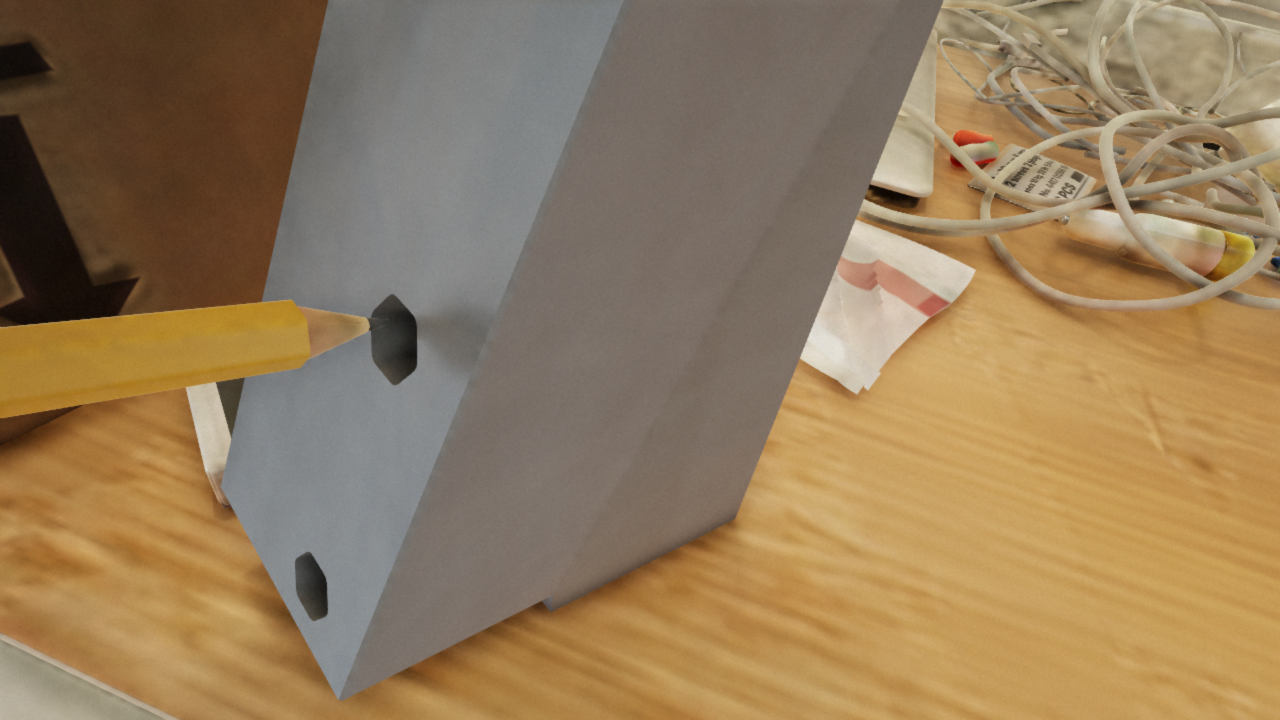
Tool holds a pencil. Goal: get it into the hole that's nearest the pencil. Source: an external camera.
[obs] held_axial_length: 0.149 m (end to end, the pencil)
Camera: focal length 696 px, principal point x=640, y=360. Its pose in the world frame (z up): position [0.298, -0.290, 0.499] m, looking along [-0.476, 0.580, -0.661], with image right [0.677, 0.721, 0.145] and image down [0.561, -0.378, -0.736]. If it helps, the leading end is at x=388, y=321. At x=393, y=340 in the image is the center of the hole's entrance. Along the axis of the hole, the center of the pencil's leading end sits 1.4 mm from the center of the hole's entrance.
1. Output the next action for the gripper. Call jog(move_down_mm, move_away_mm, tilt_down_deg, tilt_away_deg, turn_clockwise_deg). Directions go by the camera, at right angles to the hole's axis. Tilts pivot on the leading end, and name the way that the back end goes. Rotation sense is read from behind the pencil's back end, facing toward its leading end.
jog(2.4, 1.7, -3, -3, 0)
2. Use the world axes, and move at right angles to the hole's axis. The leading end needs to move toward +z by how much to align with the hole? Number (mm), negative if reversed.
-2.8
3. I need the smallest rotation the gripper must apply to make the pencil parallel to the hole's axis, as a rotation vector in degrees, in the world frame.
[-4, 0, 0]
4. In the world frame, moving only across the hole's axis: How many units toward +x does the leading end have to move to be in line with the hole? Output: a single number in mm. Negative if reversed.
0.0
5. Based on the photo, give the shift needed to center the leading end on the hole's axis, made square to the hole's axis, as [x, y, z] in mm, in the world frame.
[0.0, -1.0, -2.8]
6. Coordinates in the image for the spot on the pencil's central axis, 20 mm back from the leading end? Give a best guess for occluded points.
x=217, y=344
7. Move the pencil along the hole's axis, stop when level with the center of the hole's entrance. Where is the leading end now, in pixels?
x=398, y=321
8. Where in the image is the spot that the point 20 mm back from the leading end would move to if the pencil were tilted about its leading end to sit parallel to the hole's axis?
x=218, y=332
